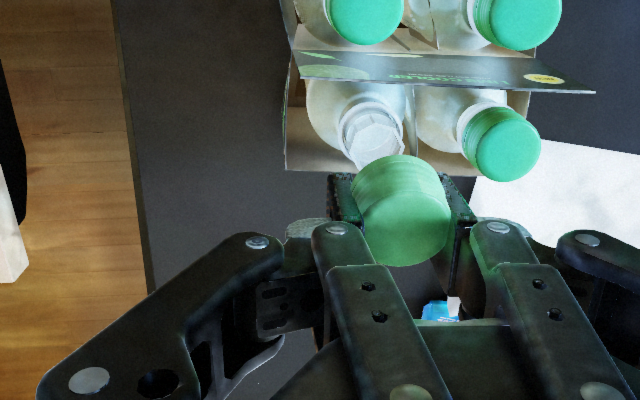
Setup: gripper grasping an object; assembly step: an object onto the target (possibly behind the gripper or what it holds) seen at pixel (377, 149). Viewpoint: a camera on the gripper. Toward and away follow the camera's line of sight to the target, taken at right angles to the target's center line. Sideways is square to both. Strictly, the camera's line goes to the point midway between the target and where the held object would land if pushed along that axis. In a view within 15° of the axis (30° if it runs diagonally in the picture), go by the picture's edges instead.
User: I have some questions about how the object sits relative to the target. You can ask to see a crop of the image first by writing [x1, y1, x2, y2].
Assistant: [270, 60, 490, 280]
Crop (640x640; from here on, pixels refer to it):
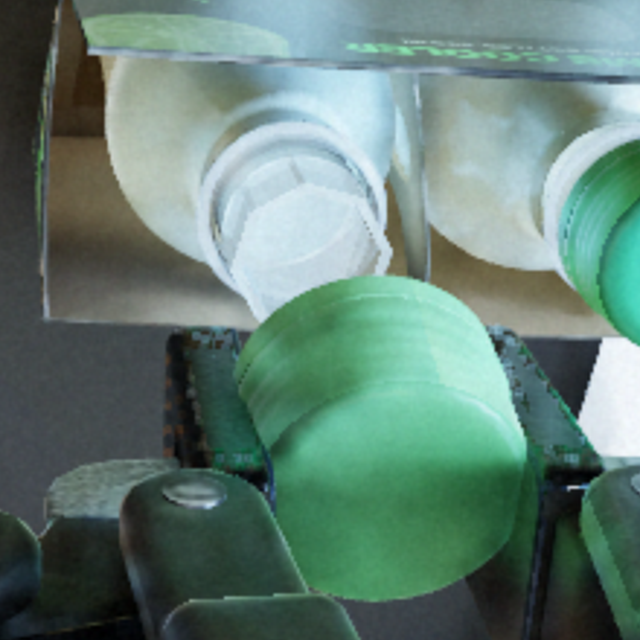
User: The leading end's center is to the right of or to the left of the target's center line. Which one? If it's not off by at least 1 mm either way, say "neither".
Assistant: neither
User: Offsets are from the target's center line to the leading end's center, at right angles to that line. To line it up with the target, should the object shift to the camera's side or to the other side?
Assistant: the other side
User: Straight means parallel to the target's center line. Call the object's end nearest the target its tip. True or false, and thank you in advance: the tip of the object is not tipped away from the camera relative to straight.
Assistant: True
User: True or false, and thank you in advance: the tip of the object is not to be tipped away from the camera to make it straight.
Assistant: False
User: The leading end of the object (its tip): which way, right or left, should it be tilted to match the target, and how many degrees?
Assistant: Left, 5.2°
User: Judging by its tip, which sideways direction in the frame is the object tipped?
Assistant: Right
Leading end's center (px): x=362, y=389
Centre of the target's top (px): x=311, y=260
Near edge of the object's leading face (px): x=314, y=286
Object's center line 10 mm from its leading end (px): x=379, y=451
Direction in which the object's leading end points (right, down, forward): [-0.04, -0.58, 0.82]
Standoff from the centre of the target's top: 53.3 mm
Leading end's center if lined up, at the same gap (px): x=389, y=434
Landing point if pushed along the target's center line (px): x=290, y=224
